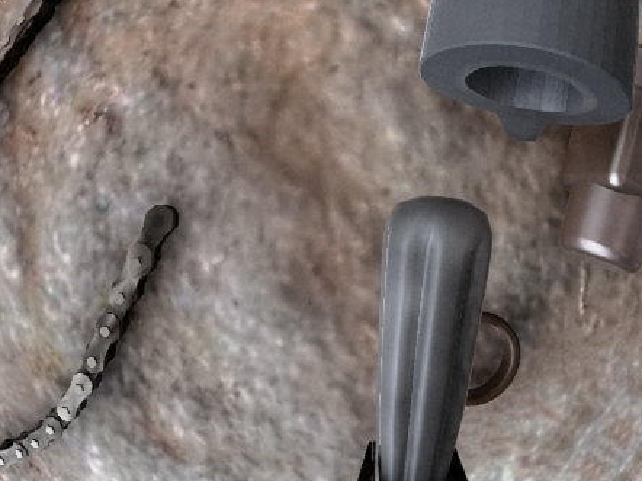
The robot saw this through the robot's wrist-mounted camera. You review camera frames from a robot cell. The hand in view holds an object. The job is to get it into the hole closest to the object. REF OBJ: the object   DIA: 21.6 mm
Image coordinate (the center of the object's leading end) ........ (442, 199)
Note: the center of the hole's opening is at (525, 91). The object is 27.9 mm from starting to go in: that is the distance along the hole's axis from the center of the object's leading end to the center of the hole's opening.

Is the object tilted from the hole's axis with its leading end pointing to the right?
No

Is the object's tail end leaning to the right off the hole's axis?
Yes

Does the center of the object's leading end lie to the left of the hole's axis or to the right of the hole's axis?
Left

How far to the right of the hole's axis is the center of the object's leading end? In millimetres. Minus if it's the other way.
-12.9

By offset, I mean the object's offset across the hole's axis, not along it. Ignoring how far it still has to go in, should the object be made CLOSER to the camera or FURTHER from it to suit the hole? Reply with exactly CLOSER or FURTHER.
FURTHER

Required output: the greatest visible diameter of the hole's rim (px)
123 px

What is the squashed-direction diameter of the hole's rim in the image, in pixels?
40 px

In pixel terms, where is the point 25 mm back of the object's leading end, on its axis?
(429, 320)

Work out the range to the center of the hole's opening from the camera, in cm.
9.2 cm

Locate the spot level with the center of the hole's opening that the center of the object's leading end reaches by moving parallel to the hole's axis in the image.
(463, 70)
